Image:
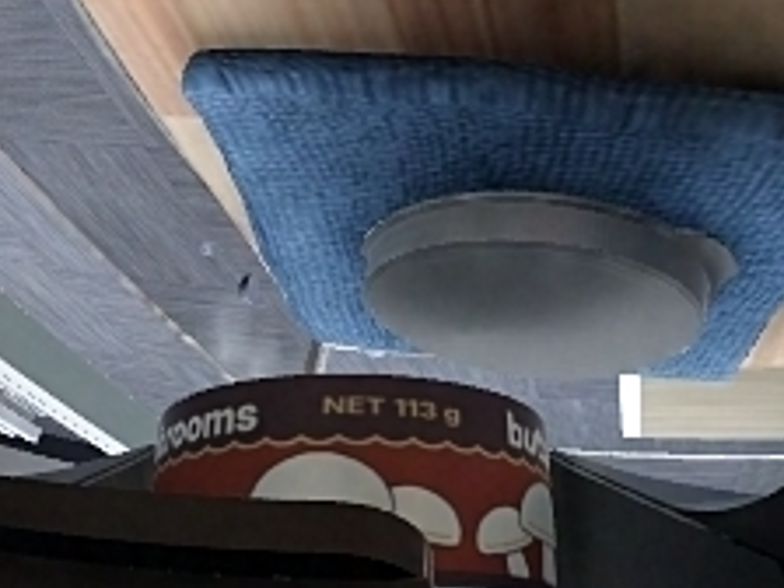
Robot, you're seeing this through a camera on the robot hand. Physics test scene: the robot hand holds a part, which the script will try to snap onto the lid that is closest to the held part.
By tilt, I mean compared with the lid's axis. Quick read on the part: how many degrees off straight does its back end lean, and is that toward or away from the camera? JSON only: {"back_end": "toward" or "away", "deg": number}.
{"back_end": "toward", "deg": 3.8}
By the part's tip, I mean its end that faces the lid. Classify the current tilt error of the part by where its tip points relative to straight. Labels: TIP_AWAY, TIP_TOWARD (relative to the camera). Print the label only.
TIP_AWAY
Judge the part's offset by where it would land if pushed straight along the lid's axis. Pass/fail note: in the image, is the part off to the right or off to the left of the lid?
Off to the left
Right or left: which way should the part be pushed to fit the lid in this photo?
It should be pushed to the right.
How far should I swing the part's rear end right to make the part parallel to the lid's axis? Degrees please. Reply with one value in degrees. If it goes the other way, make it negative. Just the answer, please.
-10.7
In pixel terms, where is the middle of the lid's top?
(532, 323)
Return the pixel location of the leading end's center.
(352, 444)
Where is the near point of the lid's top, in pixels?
(558, 246)
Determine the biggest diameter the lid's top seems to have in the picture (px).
346 px
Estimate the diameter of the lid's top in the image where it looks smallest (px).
134 px
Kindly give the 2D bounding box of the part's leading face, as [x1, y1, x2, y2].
[159, 373, 546, 493]
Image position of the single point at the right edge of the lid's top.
(700, 342)
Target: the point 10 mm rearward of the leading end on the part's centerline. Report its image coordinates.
(351, 500)
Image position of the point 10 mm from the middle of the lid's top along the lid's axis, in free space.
(525, 374)
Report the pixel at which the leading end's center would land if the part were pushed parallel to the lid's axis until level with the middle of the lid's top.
(382, 300)
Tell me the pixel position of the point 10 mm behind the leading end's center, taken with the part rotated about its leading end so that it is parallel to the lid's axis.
(340, 499)
